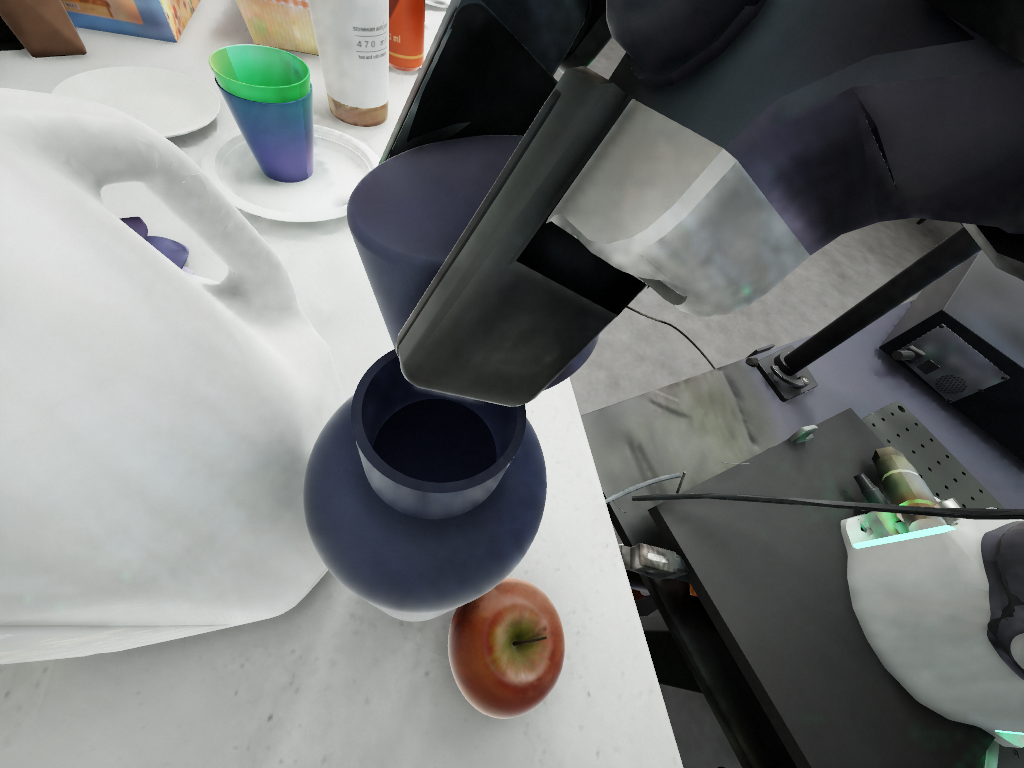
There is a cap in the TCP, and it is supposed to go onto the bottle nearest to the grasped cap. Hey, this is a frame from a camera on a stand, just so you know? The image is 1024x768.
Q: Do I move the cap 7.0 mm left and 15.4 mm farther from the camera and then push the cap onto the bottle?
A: No. That move goes the wrong way. Tilt the cap's rear end 14.4° right and 5.0° closer to the camera, pivoting on its lower end. Move the cap 7.0 mm left and 15.4 mm closer to the camera. Then guide it straight on.
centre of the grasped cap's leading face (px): (496, 320)
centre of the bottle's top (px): (442, 407)
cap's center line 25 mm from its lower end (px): (487, 201)
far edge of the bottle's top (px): (459, 340)
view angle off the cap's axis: 47.8°
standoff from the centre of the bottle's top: 13.3 mm
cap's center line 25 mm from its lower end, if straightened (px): (525, 215)
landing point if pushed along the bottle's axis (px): (486, 357)
